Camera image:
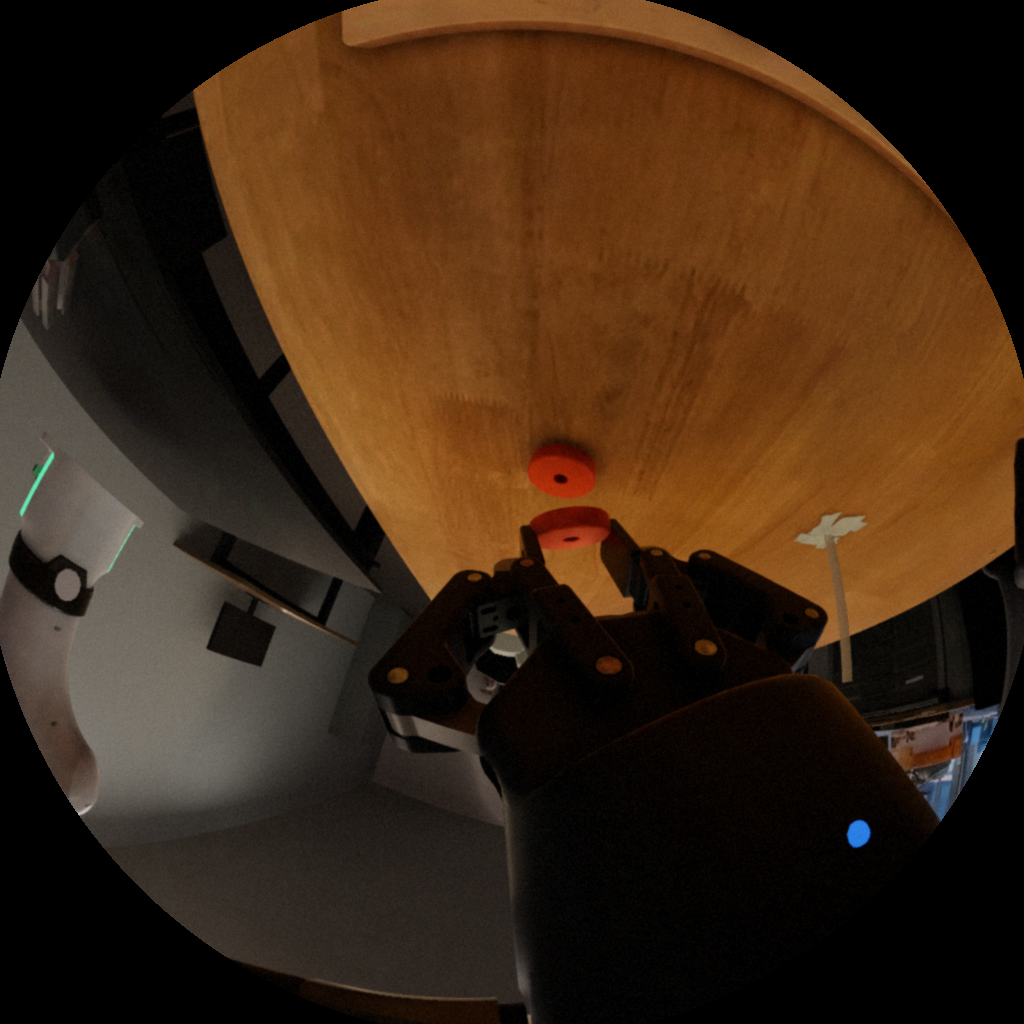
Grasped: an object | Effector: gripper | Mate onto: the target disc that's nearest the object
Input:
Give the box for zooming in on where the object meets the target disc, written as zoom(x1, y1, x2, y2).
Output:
zoom(450, 380, 620, 550)
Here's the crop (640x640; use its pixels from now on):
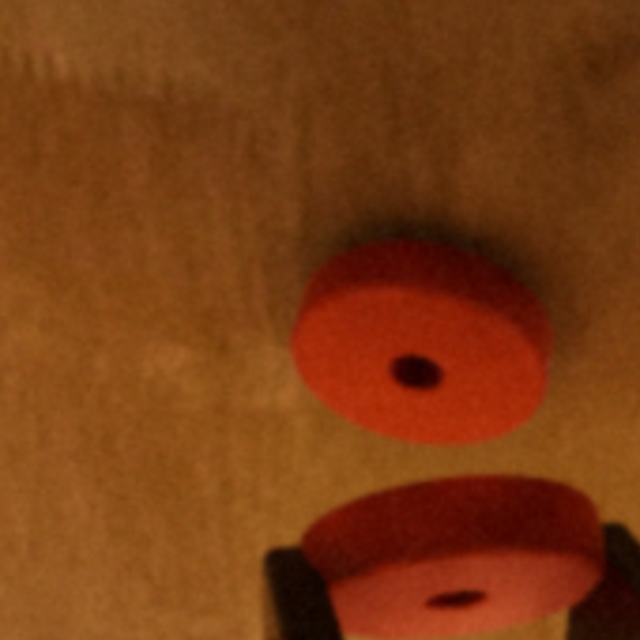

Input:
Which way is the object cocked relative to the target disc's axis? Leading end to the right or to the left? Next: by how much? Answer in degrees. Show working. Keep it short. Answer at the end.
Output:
Leading end at (447, 527)
10 mm back along its center line: (457, 604)
If it were straight, that would be at (433, 597)
The difference has a component of 25.2 px to the right
At about 8.24 px/mm, that's 25.2 / 8.24 = 3.1 mm
Its tail end leans asin(3.1 / 10) = 18° that way, so its leading end points to the left
Answer: 18° left

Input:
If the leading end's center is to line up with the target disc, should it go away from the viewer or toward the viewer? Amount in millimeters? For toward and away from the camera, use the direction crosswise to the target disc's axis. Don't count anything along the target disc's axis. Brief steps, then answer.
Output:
Leading end at (447, 527), target disc at (416, 374)
Gap along the axis ≈ 30.5 mm
Pushed straight on, it lands at (483, 336)
Its miss has a component of 50.9 px toward the viewer
Scale that way ≈ 4.34 px/mm
Offset = 50.9 / 4.34 = 11.7 mm
Answer: 11.7 mm away

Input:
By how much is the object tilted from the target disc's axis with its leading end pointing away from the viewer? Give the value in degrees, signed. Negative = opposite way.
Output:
-11

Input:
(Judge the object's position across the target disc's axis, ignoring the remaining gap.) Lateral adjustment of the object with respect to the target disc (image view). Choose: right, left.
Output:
Left

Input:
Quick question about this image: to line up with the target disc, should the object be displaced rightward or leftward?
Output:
It should be displaced leftward.

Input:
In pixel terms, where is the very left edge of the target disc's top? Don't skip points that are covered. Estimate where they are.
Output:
(288, 348)

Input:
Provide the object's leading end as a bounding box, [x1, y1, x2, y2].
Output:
[297, 470, 596, 573]

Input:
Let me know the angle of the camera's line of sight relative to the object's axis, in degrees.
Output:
72

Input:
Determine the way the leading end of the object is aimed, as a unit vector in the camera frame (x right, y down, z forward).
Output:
[-0.07, -0.93, 0.35]

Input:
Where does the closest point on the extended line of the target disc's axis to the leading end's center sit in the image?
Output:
(375, 557)

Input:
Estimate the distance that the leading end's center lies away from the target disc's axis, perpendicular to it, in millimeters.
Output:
14.3
